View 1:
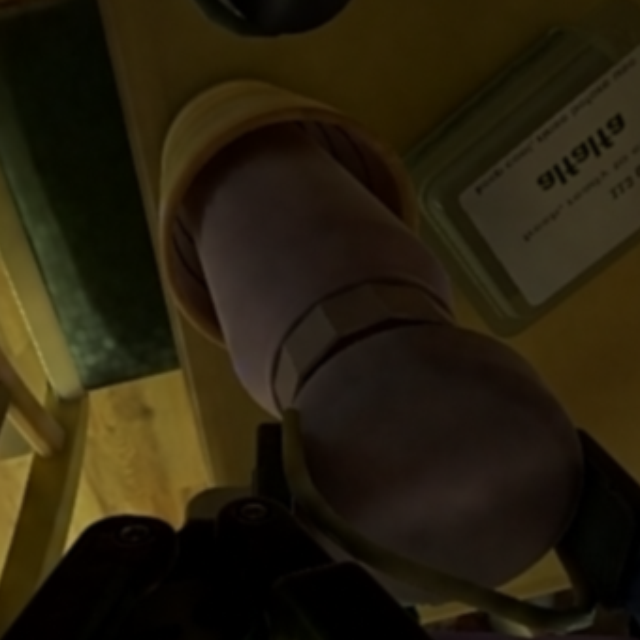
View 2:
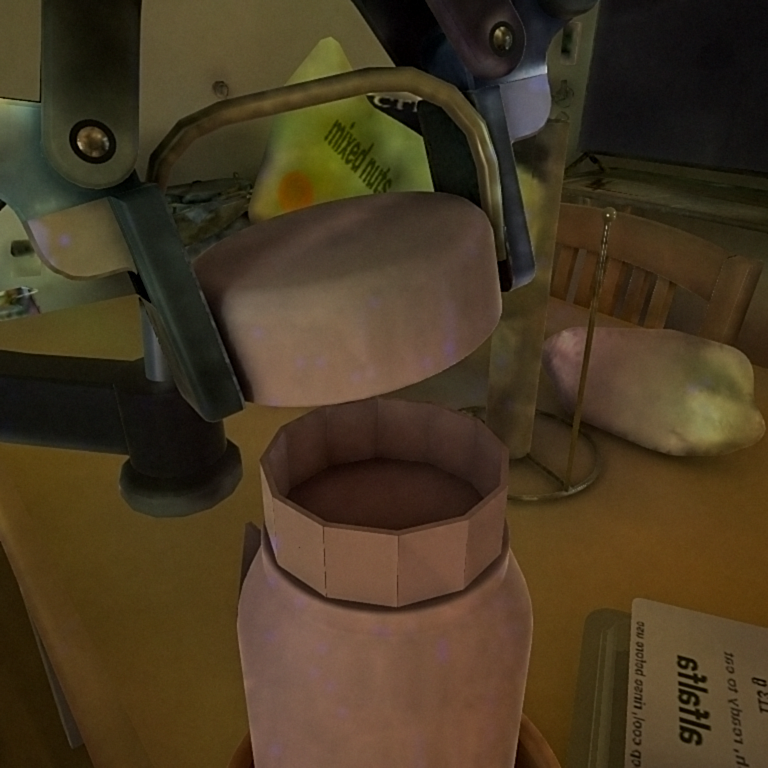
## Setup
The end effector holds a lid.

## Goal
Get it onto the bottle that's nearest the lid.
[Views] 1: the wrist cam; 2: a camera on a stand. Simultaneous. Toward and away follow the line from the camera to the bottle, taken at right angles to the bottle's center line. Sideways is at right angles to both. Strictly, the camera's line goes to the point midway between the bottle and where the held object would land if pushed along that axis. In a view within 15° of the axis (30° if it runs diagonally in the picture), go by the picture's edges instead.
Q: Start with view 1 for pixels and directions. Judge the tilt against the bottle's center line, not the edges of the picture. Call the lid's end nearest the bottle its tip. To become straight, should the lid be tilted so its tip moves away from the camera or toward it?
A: It should be tilted so its tip moves toward the camera.

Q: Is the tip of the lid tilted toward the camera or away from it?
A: away

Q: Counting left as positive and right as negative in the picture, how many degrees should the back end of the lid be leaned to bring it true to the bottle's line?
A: -8°

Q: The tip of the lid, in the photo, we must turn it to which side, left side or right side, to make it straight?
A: left

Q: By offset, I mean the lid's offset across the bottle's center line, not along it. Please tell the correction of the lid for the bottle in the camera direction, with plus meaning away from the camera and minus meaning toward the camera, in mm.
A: +7.8 mm

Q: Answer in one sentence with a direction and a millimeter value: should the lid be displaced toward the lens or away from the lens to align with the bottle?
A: It should be displaced 7.8 mm away from the lens.

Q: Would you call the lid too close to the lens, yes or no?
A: Yes
